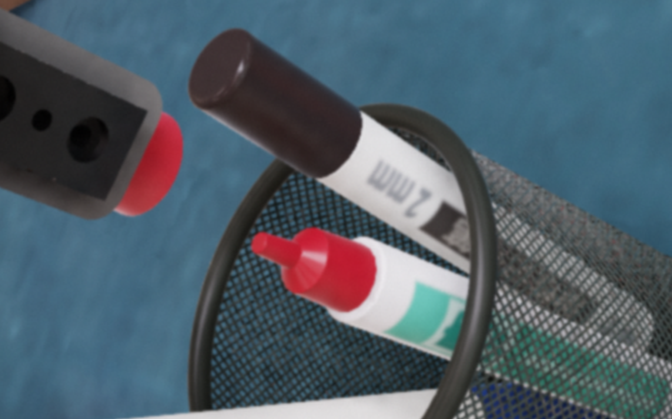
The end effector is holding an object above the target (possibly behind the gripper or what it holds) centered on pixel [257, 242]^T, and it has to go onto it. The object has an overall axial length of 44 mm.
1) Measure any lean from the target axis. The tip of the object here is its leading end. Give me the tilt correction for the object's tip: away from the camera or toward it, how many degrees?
Toward the camera, 8°
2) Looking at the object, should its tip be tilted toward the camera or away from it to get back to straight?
toward
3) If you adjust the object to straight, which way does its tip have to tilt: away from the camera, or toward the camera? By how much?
Toward the camera, 8 degrees
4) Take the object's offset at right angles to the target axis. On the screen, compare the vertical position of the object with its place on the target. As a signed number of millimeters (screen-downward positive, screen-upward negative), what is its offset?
-5.2 mm
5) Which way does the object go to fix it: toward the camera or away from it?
Away from the camera, 2.5 mm.
